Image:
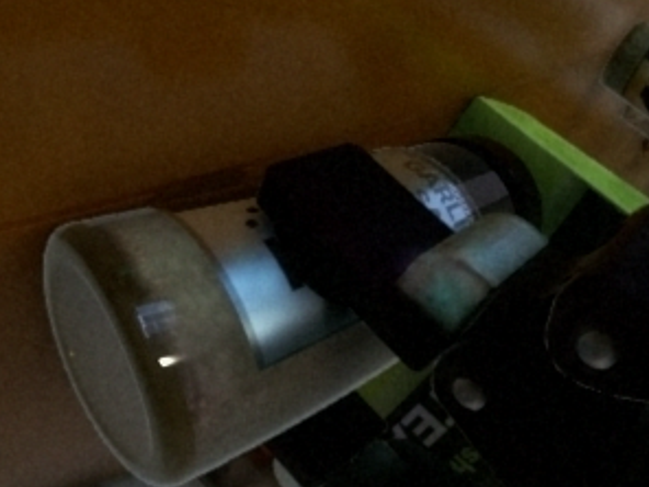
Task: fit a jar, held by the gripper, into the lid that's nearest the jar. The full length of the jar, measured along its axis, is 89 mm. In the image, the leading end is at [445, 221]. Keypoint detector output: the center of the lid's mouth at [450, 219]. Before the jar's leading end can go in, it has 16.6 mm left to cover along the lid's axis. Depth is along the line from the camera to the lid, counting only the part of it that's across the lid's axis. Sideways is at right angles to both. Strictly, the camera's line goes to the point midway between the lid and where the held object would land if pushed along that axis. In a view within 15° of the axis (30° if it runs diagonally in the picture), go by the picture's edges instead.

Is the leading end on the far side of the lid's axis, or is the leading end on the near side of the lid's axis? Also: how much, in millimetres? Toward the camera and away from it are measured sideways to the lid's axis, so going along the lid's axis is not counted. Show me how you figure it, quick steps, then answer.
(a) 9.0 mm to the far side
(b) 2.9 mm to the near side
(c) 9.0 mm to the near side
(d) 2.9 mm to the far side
Leading end at [445, 221], lid at [450, 219]
Gap along the axis ≈ 16.6 mm
Pushed straight in, it lands at [476, 206]
Its miss has a component of 28.8 px to the near side
Scale that way ≈ 3.2 px/mm
Offset = 28.8 / 3.2 = 9.0 mm
Answer: c
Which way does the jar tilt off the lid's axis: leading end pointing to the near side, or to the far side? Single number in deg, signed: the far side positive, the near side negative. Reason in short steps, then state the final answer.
Leading end at [445, 221]
50 mm back along its center line: [287, 293]
If it were straight, that would be at [303, 283]
The difference has a component of 20.1 px to the far side
At about 3.67 px/mm, that's 20.1 / 3.67 = 5.5 mm
Its back end leans asin(5.5 / 50) = 6° that way, so its leading end points to the near side
Answer: -6
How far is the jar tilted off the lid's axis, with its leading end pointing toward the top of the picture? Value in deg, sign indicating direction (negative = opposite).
1
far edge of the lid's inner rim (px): [393, 245]
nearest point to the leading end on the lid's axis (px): [417, 234]
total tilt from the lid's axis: 6°
